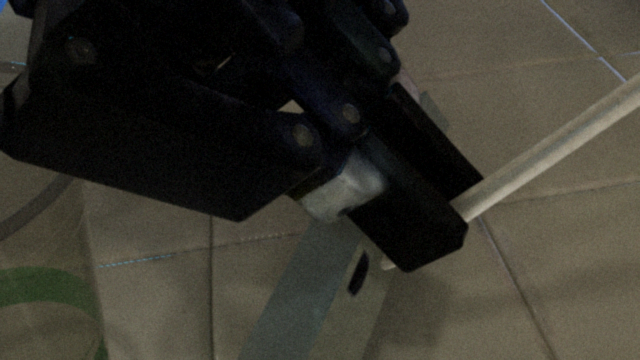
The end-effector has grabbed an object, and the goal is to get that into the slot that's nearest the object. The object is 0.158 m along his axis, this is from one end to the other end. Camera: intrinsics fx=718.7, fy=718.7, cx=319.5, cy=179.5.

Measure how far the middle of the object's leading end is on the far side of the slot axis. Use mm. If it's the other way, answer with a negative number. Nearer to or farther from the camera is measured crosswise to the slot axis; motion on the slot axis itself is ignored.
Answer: 8
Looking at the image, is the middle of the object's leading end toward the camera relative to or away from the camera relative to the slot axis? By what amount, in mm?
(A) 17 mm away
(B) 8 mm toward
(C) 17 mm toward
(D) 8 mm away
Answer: D
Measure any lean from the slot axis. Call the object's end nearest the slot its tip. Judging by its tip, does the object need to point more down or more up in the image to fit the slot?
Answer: up
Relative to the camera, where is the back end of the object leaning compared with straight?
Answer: Toward the camera
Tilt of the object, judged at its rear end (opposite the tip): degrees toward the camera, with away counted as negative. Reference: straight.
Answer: 8°
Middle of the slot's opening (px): (359, 274)
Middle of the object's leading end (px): (381, 264)
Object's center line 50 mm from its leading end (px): (507, 177)
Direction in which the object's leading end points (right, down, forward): [-0.55, 0.50, 0.67]
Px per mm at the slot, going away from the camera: 2.1
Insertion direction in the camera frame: [-0.72, 0.33, 0.61]
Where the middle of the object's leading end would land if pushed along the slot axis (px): (374, 266)
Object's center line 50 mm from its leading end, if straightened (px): (539, 211)
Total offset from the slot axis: 8 mm
